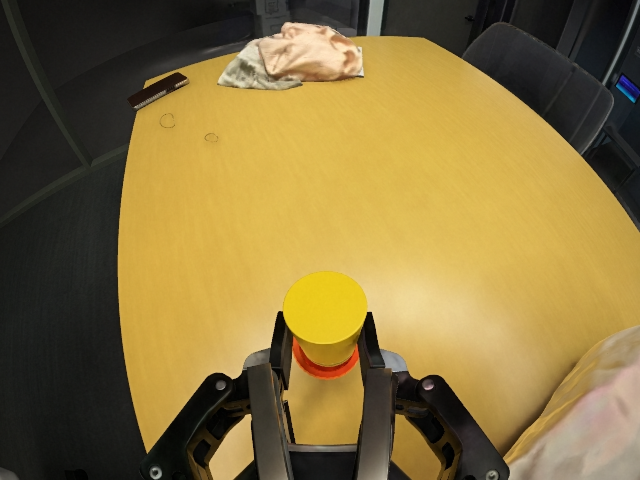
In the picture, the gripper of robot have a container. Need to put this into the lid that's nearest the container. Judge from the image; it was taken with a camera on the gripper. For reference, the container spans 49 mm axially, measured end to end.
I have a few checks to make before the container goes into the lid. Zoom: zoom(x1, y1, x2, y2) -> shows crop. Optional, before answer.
zoom(280, 280, 400, 400)
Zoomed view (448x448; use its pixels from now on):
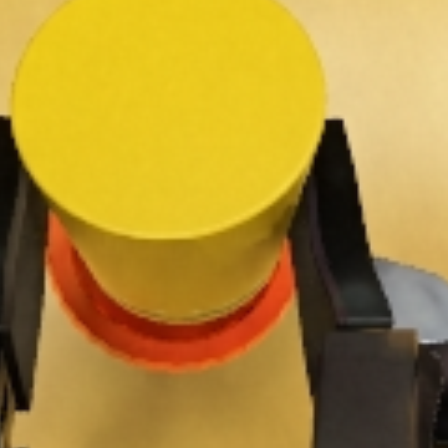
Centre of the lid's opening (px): [176, 238]
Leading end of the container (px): [183, 230]
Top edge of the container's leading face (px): [183, 142]
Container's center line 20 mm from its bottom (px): [177, 183]
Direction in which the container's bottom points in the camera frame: [0.07, 0.68, 0.73]
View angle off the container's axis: 22°
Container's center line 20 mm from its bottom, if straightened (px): [189, 205]
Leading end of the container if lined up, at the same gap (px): [180, 222]
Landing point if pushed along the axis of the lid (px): [179, 246]
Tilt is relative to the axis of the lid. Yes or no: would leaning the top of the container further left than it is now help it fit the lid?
no
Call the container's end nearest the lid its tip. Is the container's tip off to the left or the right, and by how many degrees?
The right, 5°
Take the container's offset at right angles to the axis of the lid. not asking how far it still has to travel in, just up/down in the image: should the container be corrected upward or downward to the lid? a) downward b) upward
b
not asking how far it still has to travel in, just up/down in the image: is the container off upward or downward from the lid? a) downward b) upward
a
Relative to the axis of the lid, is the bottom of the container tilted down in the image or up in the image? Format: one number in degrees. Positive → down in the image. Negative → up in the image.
11
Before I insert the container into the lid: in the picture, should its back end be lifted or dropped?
Dropped
